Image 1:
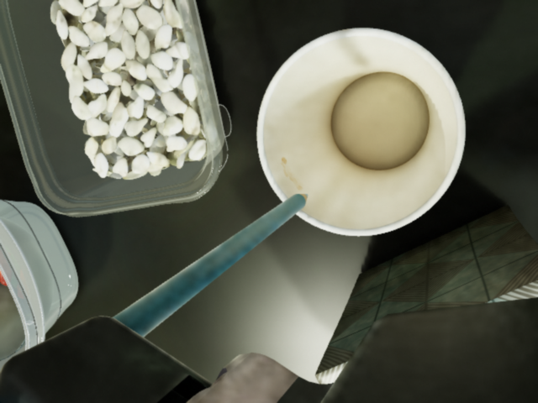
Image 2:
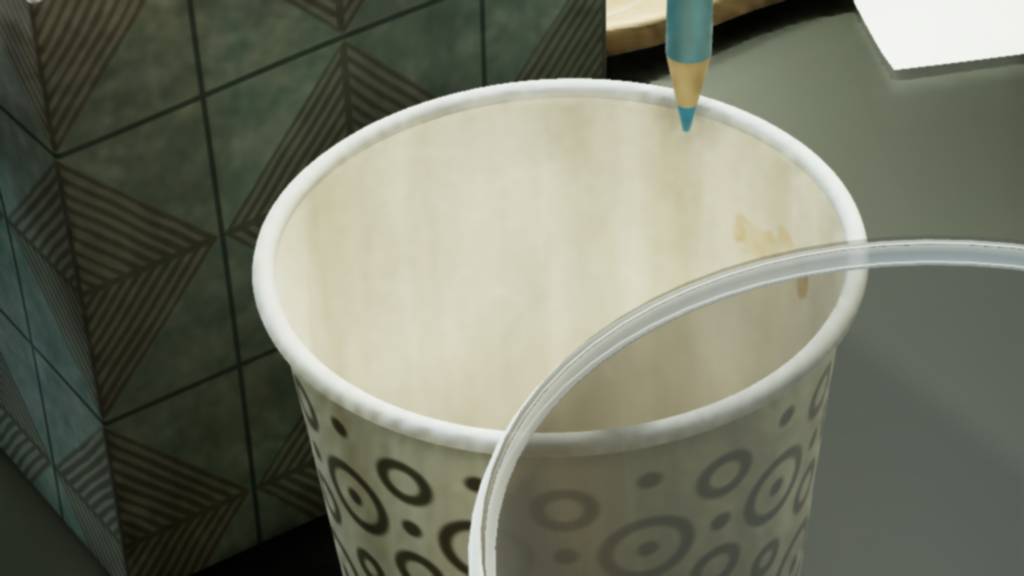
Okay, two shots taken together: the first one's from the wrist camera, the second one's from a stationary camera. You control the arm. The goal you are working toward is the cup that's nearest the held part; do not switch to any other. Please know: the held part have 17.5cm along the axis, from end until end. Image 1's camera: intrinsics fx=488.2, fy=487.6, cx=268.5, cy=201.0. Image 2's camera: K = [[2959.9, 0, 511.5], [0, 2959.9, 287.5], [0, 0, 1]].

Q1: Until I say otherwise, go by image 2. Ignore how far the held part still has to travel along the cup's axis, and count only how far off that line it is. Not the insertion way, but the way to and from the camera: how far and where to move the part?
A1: 27.5 mm closer to the camera
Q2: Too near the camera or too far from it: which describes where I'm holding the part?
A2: Too far from it.
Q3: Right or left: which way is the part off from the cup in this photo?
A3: It's off to the right.
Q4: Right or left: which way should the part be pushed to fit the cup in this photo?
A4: It should be pushed to the left.
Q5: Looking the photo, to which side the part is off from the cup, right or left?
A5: Right
